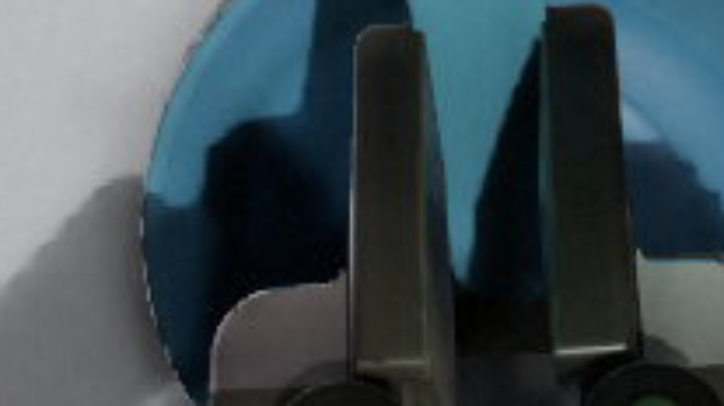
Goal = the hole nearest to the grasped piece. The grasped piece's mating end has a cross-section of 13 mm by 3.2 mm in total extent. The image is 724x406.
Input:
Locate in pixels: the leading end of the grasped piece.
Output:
[512, 292]

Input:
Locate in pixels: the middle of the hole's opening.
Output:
[512, 323]

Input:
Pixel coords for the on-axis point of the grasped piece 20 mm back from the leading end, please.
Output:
[500, 194]

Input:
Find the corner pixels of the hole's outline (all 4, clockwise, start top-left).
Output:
[436, 296], [590, 290], [592, 351], [433, 356]

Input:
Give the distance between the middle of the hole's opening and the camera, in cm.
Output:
18.1 cm

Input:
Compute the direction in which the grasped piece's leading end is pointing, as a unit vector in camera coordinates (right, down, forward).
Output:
[0.13, 0.55, 0.82]

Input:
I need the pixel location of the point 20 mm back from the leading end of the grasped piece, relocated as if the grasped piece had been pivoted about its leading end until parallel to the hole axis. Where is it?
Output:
[498, 185]

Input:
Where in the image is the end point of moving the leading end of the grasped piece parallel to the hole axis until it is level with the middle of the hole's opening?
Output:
[513, 302]

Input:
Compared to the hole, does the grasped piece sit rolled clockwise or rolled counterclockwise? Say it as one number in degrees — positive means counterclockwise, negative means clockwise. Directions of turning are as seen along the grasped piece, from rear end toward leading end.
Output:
-1

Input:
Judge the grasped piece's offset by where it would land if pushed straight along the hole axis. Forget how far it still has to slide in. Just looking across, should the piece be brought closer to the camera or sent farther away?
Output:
closer

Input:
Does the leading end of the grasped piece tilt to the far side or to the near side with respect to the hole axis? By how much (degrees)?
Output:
Far side, 4°

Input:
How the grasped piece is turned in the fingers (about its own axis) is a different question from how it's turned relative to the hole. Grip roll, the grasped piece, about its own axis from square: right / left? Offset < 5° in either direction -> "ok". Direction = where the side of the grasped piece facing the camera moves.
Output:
ok
